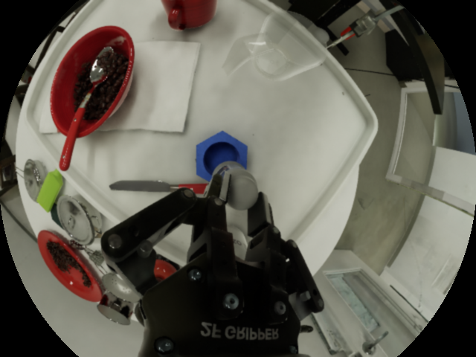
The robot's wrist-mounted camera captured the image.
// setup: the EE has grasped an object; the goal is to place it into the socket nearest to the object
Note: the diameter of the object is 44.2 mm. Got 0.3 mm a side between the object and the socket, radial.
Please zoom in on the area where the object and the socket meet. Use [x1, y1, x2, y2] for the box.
[180, 140, 280, 240]
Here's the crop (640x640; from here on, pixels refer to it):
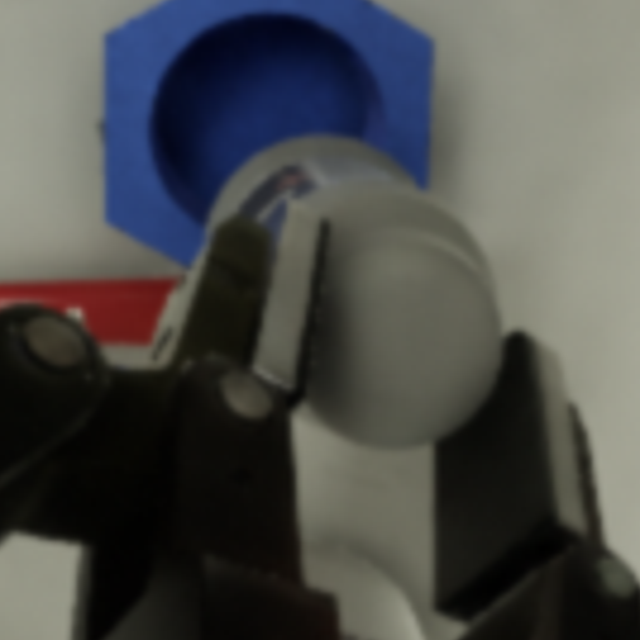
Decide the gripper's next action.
Swing the object's rear end 2.7° to the left and 3.4° toward the bottom of the picture, pivoting on its leading end. Shift the object 9.1 mm to the left and 22.7 mm toward the top of the picture. Then slide it straight in.
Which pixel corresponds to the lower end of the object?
(319, 249)
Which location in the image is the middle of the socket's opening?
(268, 130)
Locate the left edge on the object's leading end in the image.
(203, 255)
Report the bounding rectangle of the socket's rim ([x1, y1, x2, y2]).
[149, 12, 386, 245]
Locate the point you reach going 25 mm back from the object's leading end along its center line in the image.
(342, 278)
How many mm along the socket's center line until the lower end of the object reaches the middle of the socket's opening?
Can't tell exactly when looking along the axis: about 0 to 15 mm. A side view would settle it.
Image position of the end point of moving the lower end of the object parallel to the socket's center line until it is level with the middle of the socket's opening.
(317, 244)
